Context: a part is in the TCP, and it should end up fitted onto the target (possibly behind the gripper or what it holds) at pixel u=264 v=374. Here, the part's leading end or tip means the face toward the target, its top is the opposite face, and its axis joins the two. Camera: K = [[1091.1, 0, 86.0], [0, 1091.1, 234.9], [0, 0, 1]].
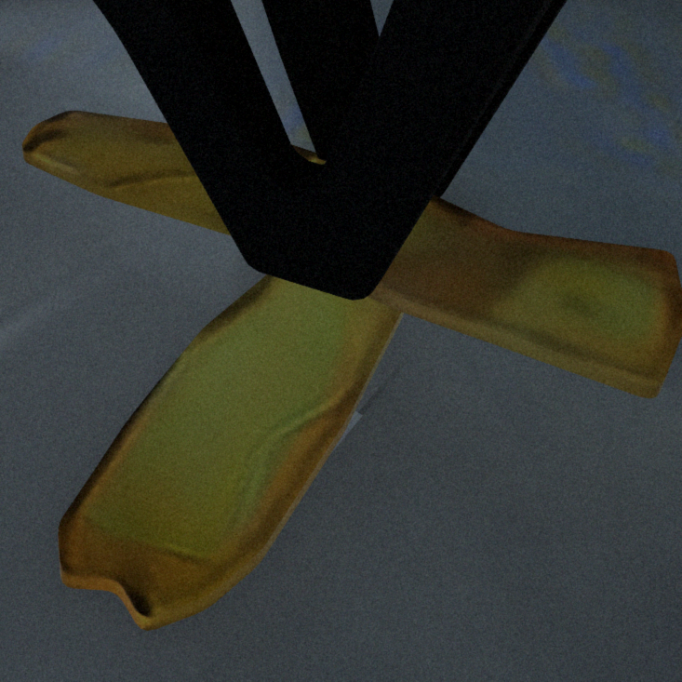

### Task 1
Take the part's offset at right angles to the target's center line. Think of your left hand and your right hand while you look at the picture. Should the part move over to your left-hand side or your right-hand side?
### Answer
It should move over to the left-hand side.
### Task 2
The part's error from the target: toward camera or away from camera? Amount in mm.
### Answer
Away from camera, 4.6 mm.
